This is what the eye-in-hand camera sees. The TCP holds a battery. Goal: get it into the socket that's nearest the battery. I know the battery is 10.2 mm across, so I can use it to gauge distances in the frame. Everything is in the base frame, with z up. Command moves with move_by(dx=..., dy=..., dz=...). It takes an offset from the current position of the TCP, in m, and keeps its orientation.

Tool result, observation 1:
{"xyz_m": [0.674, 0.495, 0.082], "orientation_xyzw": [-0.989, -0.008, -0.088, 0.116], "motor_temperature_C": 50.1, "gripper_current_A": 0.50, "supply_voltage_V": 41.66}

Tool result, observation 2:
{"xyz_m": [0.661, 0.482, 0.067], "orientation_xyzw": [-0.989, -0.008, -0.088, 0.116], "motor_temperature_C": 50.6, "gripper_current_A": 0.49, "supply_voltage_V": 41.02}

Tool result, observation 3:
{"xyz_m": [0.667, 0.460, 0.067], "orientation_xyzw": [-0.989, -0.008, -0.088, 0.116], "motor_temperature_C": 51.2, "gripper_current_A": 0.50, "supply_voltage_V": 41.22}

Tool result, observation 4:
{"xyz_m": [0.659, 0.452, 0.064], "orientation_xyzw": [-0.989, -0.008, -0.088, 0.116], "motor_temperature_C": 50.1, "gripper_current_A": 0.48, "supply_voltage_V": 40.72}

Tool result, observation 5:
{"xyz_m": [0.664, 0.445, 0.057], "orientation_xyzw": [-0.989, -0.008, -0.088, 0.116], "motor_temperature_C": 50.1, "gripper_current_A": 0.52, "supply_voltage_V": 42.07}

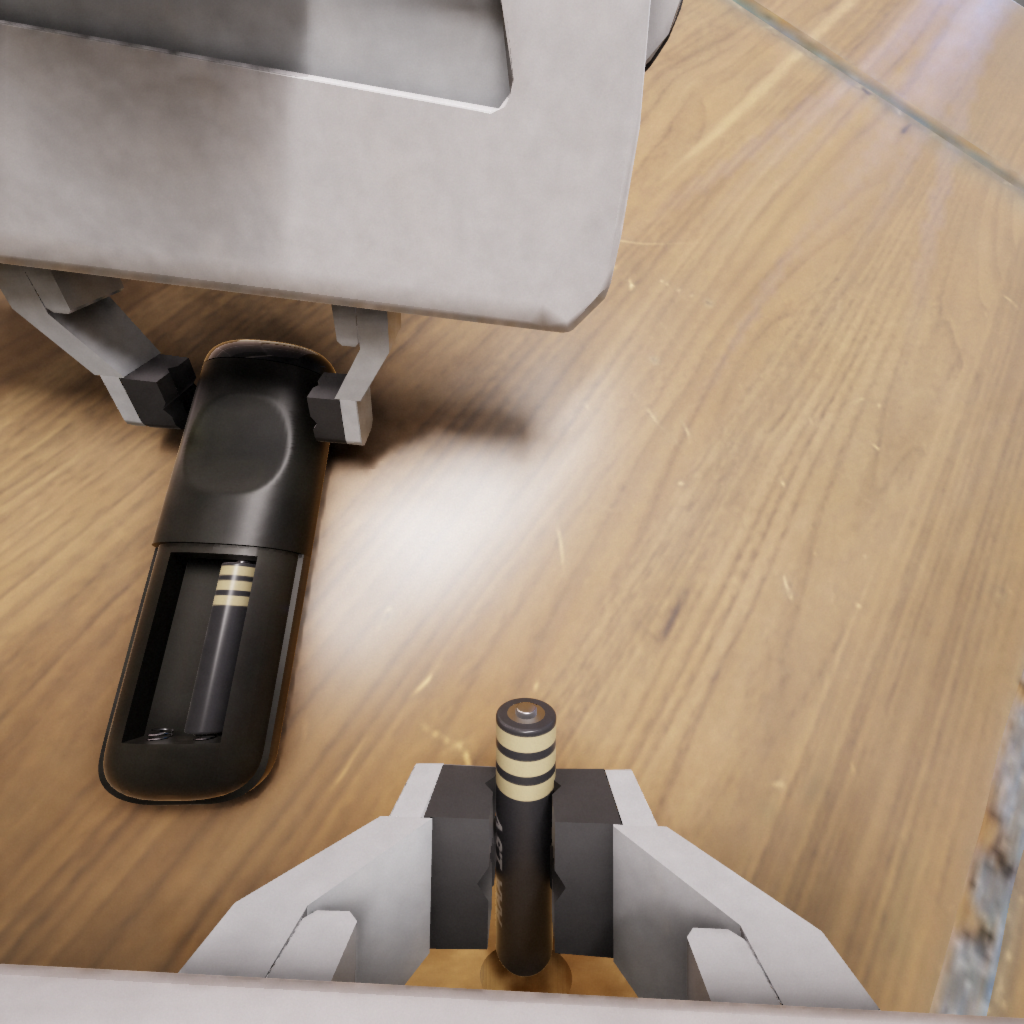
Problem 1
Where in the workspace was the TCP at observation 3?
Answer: [0.667, 0.460, 0.067]
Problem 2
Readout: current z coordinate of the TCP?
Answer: 0.057 m
